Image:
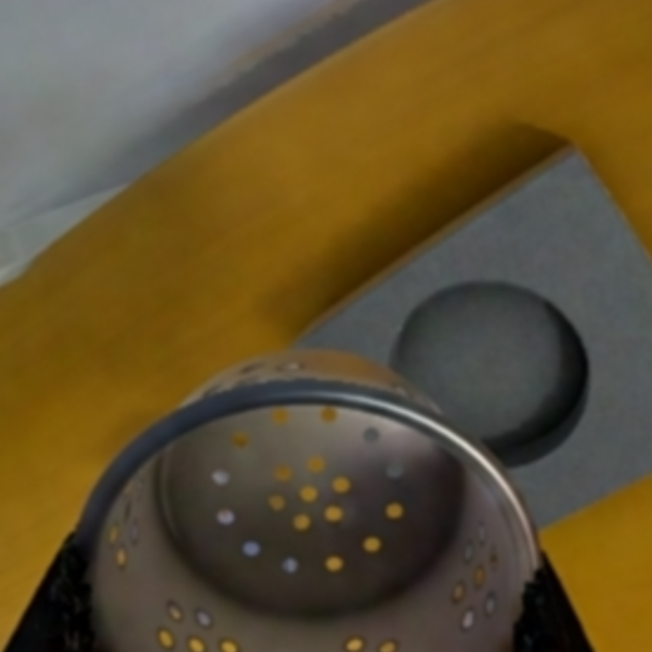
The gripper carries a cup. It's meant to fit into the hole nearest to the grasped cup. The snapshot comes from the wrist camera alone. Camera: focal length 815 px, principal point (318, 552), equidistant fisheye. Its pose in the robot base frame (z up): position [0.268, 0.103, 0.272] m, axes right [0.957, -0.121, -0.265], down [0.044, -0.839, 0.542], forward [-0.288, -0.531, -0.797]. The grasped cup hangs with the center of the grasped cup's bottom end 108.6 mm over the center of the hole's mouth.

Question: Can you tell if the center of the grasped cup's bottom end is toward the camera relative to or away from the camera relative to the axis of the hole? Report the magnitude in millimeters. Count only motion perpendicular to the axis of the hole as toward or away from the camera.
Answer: 7.5 mm toward
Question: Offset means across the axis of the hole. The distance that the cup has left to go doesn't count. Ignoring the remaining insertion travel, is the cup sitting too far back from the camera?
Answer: No.
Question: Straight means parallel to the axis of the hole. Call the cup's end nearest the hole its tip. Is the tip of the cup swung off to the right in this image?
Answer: No.
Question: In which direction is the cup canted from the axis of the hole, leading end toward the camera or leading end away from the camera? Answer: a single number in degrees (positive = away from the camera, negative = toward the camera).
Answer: 4.6
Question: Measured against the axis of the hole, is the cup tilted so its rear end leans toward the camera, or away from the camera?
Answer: Toward
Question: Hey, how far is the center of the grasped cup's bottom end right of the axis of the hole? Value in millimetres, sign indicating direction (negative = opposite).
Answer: -29.7
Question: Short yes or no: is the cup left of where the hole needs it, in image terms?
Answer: Yes
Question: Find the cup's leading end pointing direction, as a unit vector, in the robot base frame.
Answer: [-0.26, 0.03, -0.96]
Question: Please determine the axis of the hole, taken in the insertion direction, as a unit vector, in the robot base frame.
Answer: [0.00, 0.00, -1.00]
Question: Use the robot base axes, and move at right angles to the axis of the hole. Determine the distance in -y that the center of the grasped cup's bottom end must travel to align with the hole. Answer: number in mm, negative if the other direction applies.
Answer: 18.6
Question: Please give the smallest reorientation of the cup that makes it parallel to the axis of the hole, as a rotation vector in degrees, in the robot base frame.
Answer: [-2, -15, 0]
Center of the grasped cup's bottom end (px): (308, 492)
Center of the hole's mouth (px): (488, 379)
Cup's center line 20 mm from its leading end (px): (307, 550)
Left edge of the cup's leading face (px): (157, 454)
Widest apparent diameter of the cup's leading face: 307 px
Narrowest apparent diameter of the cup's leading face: 267 px
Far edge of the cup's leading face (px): (272, 610)
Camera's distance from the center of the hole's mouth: 25.6 cm
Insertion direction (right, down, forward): [0.27, -0.54, 0.80]
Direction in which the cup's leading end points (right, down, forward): [0.00, -0.56, 0.83]
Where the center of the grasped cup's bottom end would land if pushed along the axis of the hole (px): (406, 322)
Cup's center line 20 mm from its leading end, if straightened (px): (276, 549)
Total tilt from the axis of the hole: 15.3°
